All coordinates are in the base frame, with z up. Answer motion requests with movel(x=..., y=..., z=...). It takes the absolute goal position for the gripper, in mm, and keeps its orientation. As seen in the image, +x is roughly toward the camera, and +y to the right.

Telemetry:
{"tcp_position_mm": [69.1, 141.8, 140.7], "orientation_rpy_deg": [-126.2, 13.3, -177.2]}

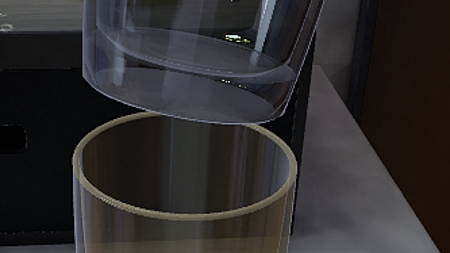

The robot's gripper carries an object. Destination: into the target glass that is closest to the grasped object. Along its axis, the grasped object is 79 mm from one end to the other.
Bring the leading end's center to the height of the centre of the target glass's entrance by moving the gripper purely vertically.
movel(x=69.1, y=141.8, z=117.5)
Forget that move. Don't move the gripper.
movel(x=69.1, y=141.8, z=140.7)
